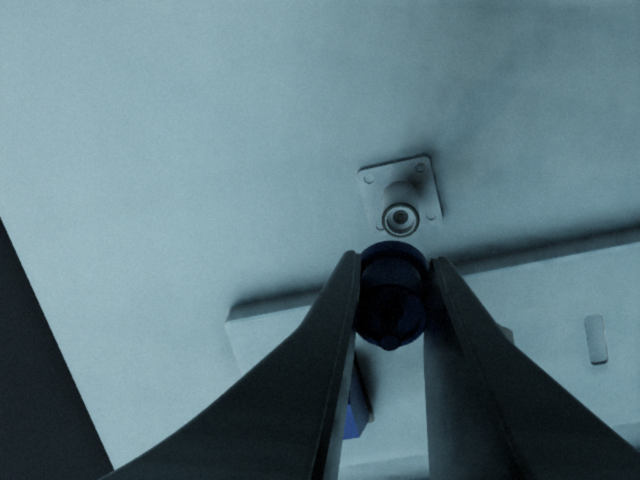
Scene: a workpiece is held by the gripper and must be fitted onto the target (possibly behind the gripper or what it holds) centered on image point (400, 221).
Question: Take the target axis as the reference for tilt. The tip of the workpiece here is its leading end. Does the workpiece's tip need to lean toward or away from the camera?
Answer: It needs to lean away from the camera.
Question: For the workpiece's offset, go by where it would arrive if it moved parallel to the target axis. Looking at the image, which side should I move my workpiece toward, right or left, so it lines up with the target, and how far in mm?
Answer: Right, 2 mm
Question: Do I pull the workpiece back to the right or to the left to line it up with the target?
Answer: right
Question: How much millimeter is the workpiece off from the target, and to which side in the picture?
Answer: 2 mm to the left
